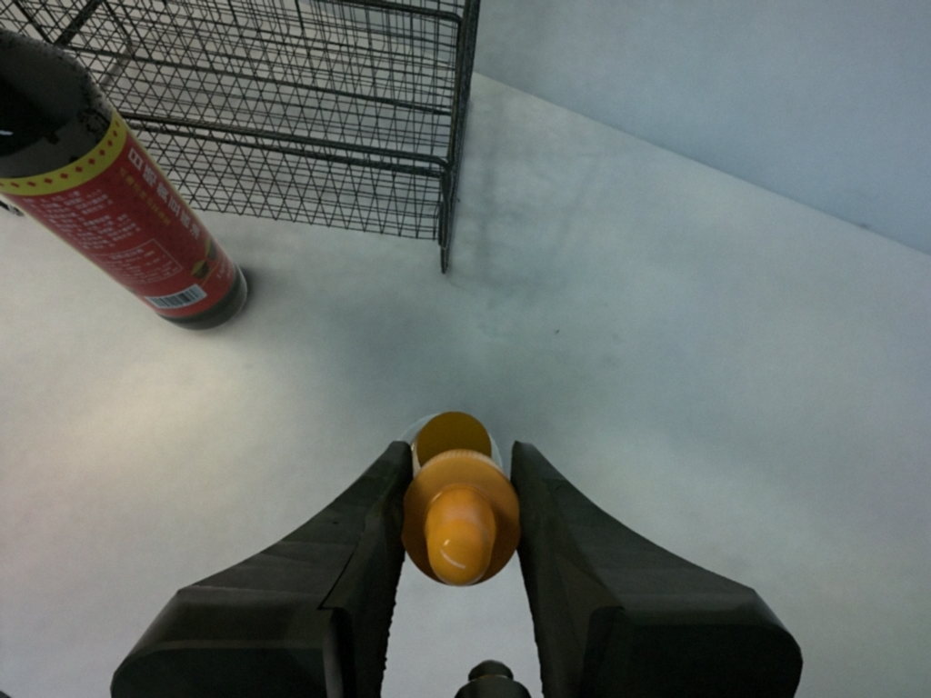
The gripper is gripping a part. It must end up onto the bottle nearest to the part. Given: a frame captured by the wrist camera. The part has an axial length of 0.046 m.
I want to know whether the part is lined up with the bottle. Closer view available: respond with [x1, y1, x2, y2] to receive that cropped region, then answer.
[340, 310, 700, 670]
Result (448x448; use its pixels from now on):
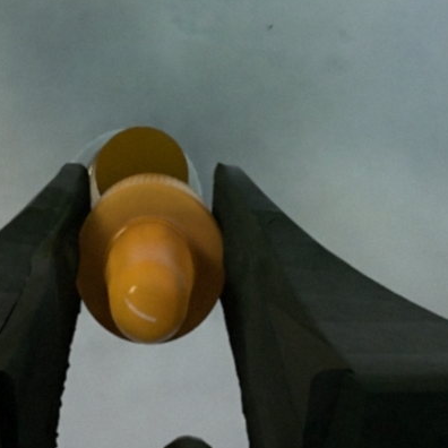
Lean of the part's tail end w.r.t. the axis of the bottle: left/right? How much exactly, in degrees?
4.6 degrees left
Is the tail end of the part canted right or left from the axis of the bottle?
Left
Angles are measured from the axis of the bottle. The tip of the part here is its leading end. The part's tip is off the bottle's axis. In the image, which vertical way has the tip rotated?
Up
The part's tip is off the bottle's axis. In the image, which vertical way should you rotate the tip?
Down
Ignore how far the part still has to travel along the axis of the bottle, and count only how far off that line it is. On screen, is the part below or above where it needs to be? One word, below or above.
below
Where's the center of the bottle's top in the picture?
(142, 172)
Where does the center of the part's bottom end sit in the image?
(150, 241)
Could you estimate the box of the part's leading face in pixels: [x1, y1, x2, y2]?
[83, 173, 217, 314]
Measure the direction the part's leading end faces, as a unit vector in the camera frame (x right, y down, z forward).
[0.00, 0.17, 0.99]
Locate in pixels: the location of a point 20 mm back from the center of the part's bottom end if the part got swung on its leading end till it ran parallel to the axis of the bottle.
(158, 239)
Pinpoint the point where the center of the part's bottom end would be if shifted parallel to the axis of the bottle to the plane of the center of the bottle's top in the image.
(146, 243)
